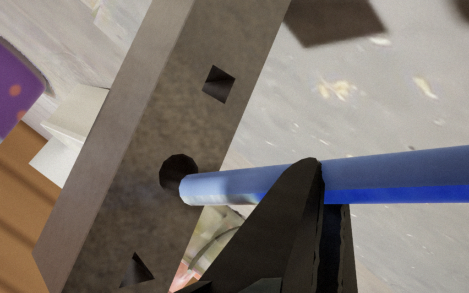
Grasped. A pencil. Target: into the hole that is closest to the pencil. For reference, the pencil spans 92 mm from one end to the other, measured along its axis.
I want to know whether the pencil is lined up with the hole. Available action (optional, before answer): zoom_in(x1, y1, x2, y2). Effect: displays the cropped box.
zoom_in(120, 110, 260, 250)
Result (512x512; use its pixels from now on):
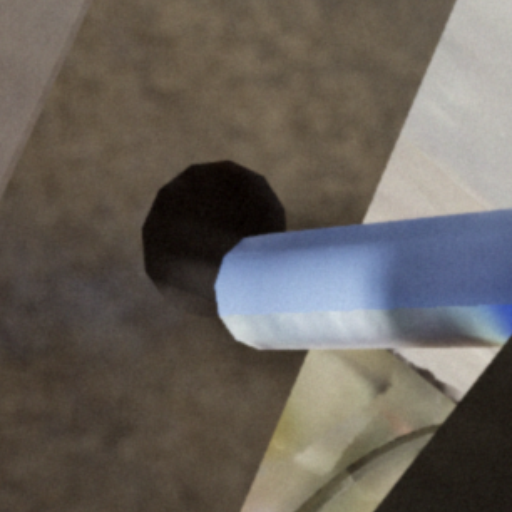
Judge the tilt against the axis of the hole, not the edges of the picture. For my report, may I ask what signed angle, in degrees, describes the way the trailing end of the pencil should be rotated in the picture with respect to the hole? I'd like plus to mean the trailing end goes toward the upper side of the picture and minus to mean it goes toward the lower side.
-11.6°
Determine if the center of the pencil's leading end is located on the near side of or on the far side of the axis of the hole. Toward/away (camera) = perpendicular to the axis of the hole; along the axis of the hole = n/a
Far side
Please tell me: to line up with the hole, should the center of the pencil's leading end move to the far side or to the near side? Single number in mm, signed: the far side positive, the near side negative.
-1.0
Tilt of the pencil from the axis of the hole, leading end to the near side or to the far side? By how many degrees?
Near side, 5.2 deg
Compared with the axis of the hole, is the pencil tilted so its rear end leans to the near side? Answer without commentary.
No
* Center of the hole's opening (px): [216, 239]
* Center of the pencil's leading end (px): [264, 291]
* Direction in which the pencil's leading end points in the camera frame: [-0.62, 0.11, 0.78]
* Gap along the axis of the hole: 8.6 mm
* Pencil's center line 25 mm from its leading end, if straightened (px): [442, 350]
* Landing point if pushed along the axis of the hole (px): [216, 275]
